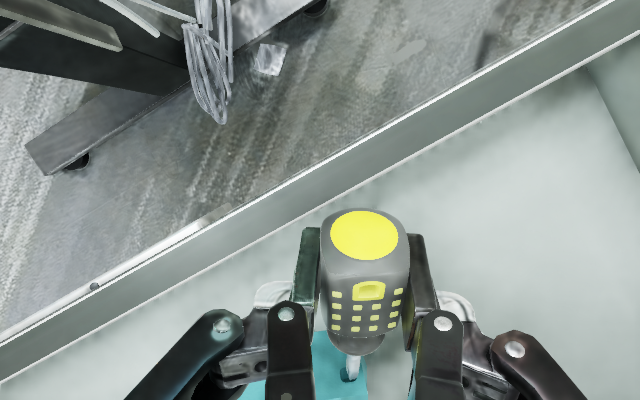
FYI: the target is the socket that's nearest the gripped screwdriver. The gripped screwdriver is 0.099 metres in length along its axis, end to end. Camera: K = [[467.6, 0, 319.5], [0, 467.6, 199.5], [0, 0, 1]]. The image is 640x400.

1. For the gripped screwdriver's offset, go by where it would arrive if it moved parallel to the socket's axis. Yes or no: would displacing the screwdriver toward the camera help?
No
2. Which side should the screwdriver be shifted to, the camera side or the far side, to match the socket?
The far side, 2.5 mm.
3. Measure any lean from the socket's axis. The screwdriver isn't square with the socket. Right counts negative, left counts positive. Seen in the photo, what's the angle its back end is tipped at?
-3°
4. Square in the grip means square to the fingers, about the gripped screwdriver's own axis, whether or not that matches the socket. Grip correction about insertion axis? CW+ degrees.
+17°
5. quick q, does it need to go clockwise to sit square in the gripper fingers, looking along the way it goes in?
yes
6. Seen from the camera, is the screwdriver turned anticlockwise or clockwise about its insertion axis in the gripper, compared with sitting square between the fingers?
Anticlockwise
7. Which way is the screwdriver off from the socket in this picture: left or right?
right
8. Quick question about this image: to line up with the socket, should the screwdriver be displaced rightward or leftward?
It should be displaced leftward.
